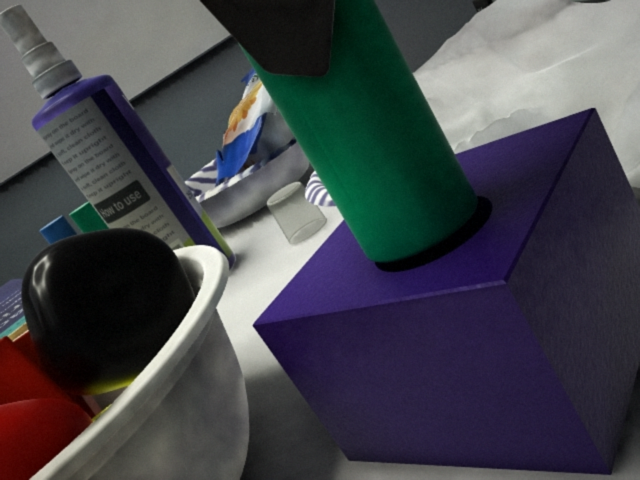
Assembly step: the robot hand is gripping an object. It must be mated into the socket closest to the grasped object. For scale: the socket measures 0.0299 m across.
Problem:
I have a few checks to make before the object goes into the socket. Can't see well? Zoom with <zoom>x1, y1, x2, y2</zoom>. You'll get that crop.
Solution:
<zoom>250, 0, 590, 340</zoom>
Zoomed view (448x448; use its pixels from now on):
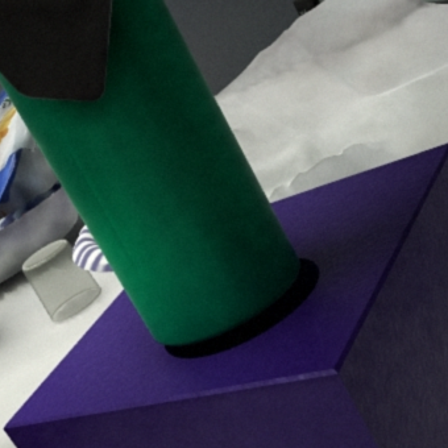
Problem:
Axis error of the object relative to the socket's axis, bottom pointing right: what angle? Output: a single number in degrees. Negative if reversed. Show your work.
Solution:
Bottom at (225, 299)
30 mm back along its center line: (143, 153)
If it were straight, that would be at (141, 154)
The difference has a component of 2.1 px right
At about 6.03 px/mm, that's 2.1 / 6.03 = 0.3 mm
Its tail end leans asin(0.3 / 30) = 1° that way, so its bottom points left
=> -1
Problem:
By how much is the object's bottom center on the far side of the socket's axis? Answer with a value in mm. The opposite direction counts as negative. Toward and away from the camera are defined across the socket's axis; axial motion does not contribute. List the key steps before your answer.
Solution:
Bottom at (225, 299), socket at (239, 306)
Gap along the axis ≈ 1.2 mm
Pushed straight in, it lands at (228, 305)
Its miss has a component of 6.3 px away from the camera
Scale that way ≈ 2.08 px/mm
Offset = 6.3 / 2.08 = 3.0 mm
=> +3.0
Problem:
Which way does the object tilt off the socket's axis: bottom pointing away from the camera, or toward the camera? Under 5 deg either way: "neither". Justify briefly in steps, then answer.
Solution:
Bottom at (225, 299)
30 mm back along its center line: (143, 153)
If it were straight, that would be at (141, 154)
The difference has a component of 0.3 px away from the camera
At about 1.03 px/mm, that's 0.3 / 1.03 = 0.3 mm
Its tail end leans asin(0.3 / 30) = 1° that way, so its bottom points toward the camera
=> neither
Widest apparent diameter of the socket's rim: 173 px
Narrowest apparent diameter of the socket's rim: 64 px
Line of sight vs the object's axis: 70 deg
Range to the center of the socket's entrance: 15.2 cm
